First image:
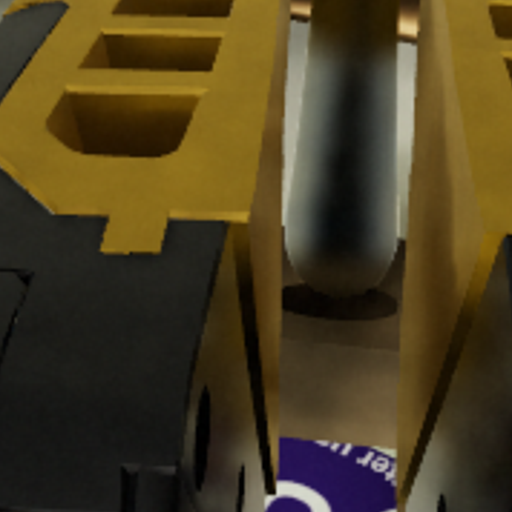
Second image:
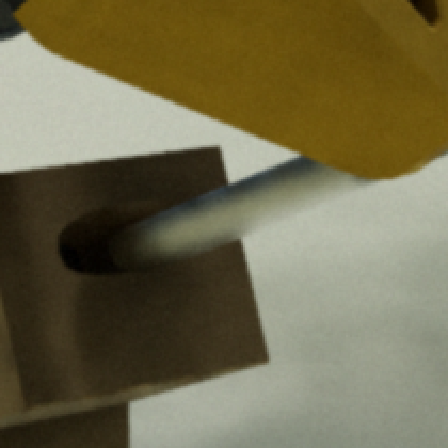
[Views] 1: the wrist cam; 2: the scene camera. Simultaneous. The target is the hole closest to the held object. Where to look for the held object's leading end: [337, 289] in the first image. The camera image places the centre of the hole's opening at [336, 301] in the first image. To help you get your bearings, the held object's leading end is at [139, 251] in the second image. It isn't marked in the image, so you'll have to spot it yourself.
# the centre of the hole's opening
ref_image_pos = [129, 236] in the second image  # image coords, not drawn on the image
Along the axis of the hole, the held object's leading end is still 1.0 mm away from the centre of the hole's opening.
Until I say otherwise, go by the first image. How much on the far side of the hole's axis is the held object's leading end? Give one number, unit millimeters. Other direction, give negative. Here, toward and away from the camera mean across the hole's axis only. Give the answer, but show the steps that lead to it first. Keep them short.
The first image: leading end at [337, 289], hole at [336, 301]
The second image: leading end at [139, 251], hole at [129, 236]
Let g be the gap along the axis, d the offset away from the first image's camera, and s the offset to the right in the first image
s ≈ 0.1 mm
In the first image it looks 2.0 mm out along the axis: 0.66 g + 0.75 d = 2.0
In the second image it looks 1.8 mm across the axis (down is positive): 1.0 d - 0.09 s = 1.8
Solving: g = 1.0 mm, d = 1.8 mm
=> 1.8
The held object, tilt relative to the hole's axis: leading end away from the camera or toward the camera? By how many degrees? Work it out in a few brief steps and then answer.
If it were straight, the held object would be seen about 42° from end-on
It's seen about 40° from end-on
Its tail end leans 42 - 40 = 2° toward the camera, so its leading end points away from the camera
=> Away, 2°
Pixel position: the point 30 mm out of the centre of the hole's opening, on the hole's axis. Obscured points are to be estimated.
[346, 156]
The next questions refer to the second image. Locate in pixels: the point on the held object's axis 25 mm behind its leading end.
[280, 192]
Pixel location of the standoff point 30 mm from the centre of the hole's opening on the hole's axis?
[304, 174]
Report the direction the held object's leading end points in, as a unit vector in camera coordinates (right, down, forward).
[-0.61, 0.27, 0.74]
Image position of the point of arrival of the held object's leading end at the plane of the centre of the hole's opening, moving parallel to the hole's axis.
[133, 253]
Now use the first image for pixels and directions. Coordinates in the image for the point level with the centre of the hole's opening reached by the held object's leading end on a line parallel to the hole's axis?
[337, 293]
